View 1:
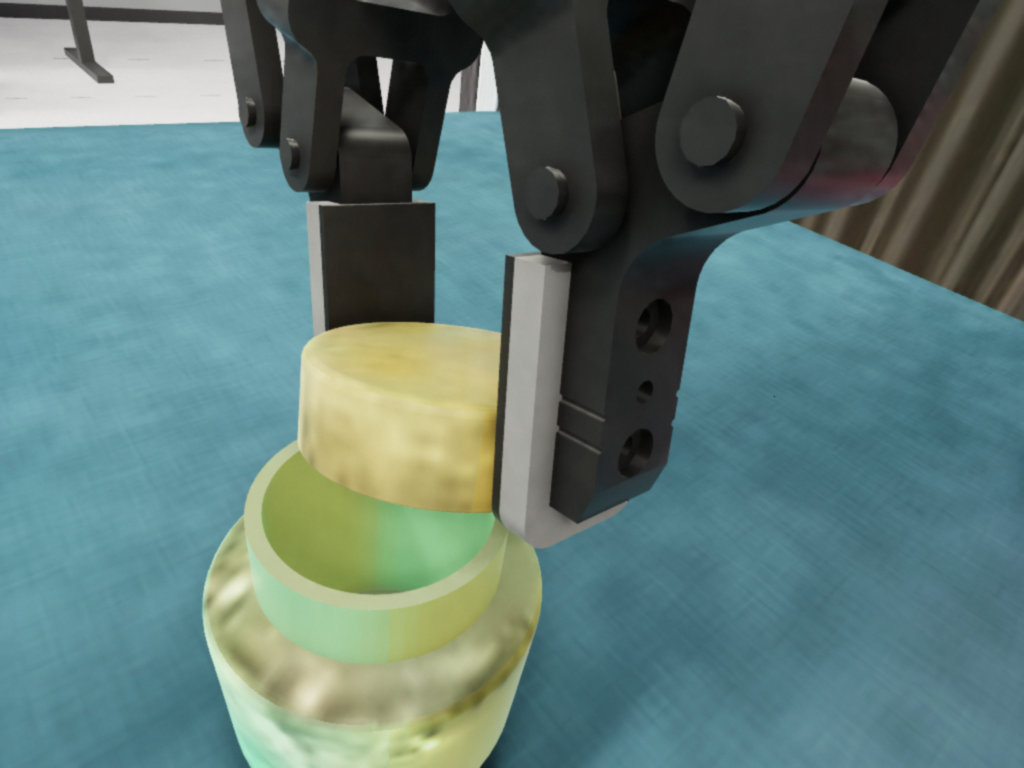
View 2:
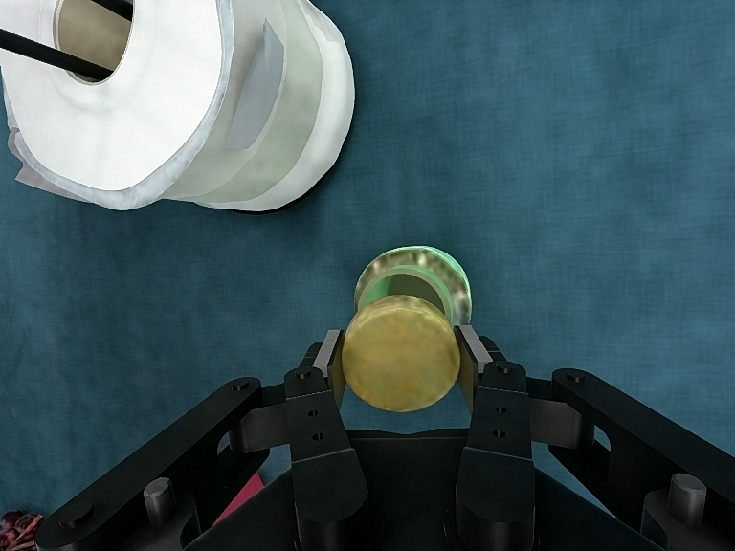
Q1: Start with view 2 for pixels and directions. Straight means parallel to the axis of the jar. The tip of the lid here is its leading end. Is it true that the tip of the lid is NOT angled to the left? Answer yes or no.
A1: no
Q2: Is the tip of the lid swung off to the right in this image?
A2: No.
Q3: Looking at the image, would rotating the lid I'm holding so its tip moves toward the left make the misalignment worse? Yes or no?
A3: Yes
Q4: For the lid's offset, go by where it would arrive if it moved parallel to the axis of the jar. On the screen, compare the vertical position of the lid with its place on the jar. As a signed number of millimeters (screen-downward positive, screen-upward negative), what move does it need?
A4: -12 mm
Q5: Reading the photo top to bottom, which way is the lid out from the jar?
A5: Toward the bottom
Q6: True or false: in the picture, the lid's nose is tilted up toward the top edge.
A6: True
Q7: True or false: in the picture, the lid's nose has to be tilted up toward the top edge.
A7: False
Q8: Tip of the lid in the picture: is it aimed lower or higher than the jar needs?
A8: higher
